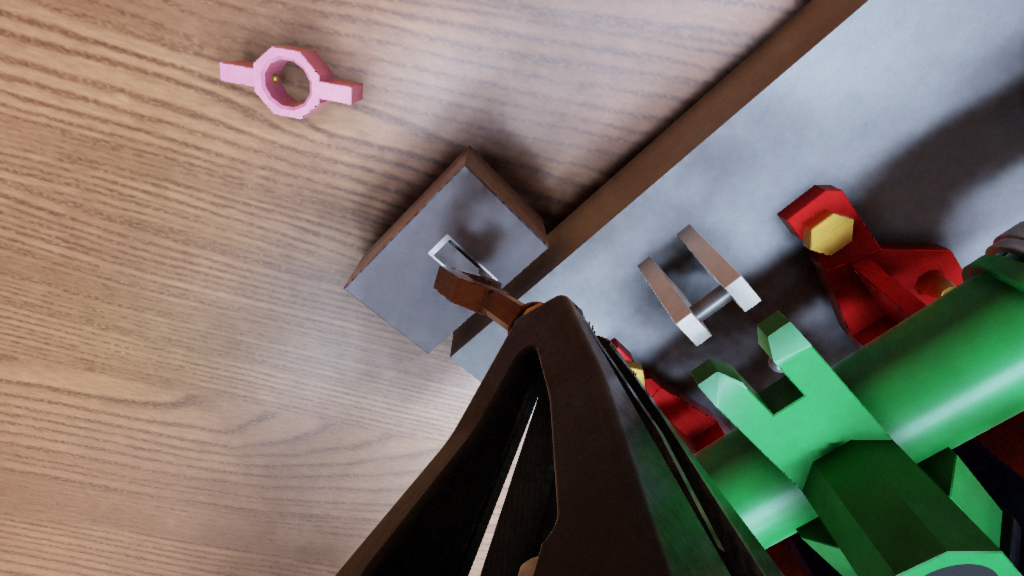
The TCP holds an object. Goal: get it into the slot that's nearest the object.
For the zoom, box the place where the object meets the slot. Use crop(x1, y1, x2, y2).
crop(380, 220, 580, 420)
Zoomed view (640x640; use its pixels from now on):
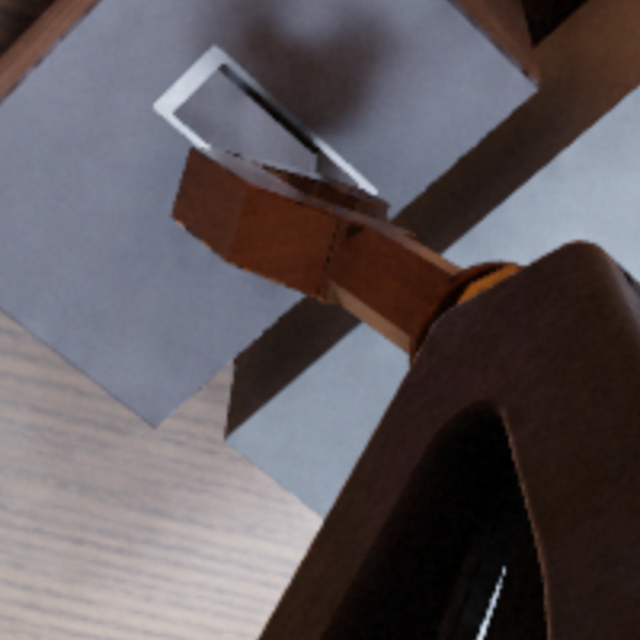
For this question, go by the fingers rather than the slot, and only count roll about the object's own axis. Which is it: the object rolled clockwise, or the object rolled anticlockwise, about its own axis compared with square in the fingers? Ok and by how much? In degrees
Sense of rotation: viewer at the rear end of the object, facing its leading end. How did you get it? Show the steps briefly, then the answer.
Across its leading end, its midline runs from [245, 227] to [265, 159]
Square in the fingers, that would run from [232, 221] to [277, 165]
So it's rolled about 24° anticlockwise
Answer: 24° anticlockwise
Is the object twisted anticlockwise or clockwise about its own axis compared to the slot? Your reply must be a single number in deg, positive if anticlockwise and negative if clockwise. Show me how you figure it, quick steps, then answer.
Across its leading end, its midline runs from [245, 227] to [265, 159]
Matched to the slot, that would run from [232, 221] to [277, 165]
So it's rolled about 24° anticlockwise
Answer: +24
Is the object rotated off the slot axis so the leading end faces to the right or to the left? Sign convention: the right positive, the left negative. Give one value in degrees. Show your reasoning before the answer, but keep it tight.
Leading end at [255, 193]
30 mm back along its center line: [359, 261]
If it were straight, that would be at [233, 334]
The difference has a component of 113.7 px to the right
At about 10.63 px/mm, that's 113.7 / 10.63 = 10.7 mm
Its rear end leans asin(10.7 / 30) = 21° that way, so its leading end points to the left
Answer: -21
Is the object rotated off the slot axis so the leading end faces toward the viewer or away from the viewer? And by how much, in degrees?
17° away
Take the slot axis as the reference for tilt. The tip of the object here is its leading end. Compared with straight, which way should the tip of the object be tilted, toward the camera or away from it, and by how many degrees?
Toward the camera, 17°
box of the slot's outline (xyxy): [170, 62, 361, 232]
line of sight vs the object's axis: 23°
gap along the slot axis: 10.5 mm
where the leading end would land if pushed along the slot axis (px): [261, 154]
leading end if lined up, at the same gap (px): [261, 189]
